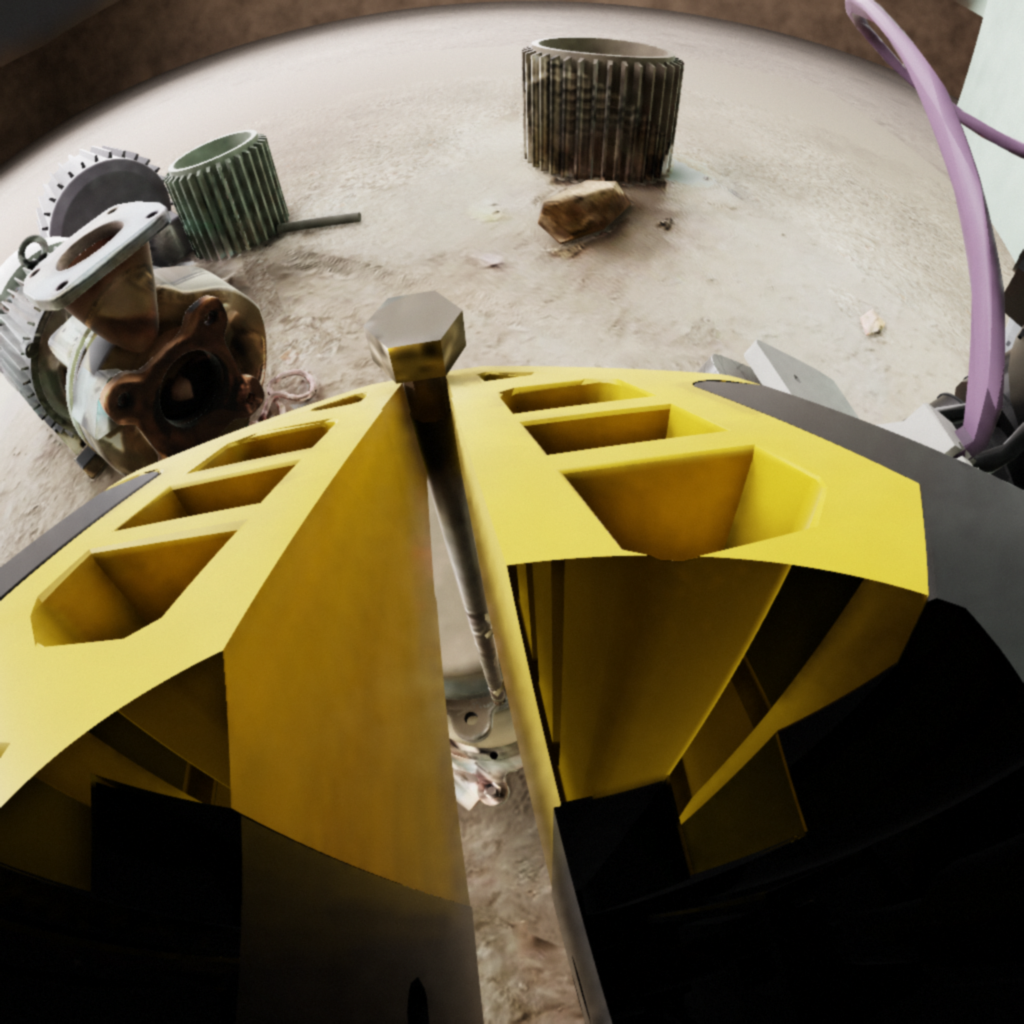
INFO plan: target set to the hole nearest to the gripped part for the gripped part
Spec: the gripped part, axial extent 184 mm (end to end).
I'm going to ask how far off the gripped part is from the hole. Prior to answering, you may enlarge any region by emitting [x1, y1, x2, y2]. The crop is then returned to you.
[430, 650, 550, 770]
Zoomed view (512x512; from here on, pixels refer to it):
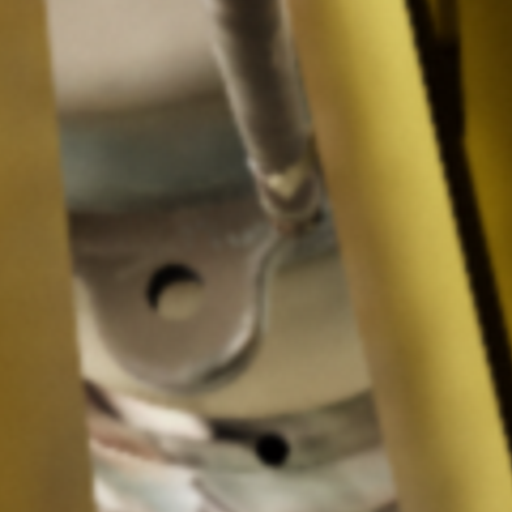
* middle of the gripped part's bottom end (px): (295, 213)
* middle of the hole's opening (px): (175, 292)
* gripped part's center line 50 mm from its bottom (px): (260, 79)
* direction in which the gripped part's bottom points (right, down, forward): [0.03, 0.53, 0.85]

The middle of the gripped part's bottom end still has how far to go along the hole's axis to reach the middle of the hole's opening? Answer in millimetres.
Can't tell exactly when looking along the axis: roughly 2 to 26 mm. A side view would help.
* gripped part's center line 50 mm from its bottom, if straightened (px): (262, 87)
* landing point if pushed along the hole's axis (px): (302, 240)
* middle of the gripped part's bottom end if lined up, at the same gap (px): (160, 268)

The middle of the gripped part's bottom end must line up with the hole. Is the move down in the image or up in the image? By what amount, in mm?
down, 5.6 mm

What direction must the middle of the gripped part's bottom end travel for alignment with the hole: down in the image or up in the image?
down

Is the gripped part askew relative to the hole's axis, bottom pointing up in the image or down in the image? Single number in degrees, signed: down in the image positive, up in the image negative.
1
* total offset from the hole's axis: 14.1 mm
